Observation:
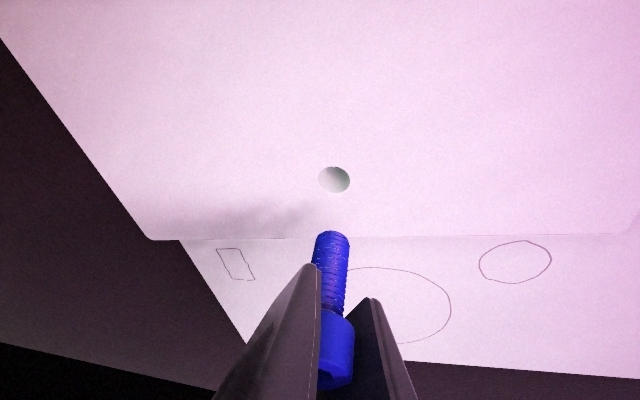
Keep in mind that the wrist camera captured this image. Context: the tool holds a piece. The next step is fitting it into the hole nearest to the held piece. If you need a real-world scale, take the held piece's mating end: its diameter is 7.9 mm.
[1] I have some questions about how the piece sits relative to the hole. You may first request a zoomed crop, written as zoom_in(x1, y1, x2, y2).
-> zoom_in(240, 110, 470, 340)
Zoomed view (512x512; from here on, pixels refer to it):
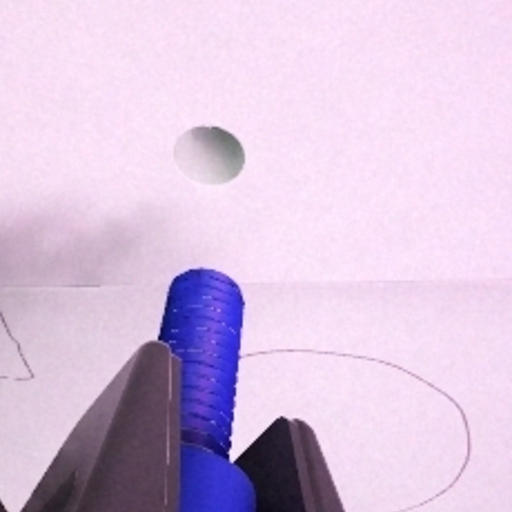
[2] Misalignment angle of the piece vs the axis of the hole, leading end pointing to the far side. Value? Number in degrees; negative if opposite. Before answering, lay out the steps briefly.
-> If it were straight, the piece would be seen about 47° from end-on
It's seen about 48° from end-on
Its tail end leans 48 - 47 = 1° to the far side, so its leading end points to the near side
Answer: -1
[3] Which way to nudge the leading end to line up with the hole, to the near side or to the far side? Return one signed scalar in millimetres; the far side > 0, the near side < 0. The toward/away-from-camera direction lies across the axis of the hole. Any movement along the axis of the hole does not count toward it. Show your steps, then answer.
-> Leading end at (206, 295), hole at (208, 157)
Gap along the axis ≈ 20.5 mm
Pushed straight in, it lands at (225, 178)
Its miss has a component of 18.2 px to the far side
Scale that way ≈ 6.46 px/mm
Offset = 18.2 / 6.46 = 2.8 mm
Answer: -2.8
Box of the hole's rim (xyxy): [173, 126, 244, 185]
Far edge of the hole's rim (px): (203, 184)
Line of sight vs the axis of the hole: 35°
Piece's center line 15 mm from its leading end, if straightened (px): (185, 424)
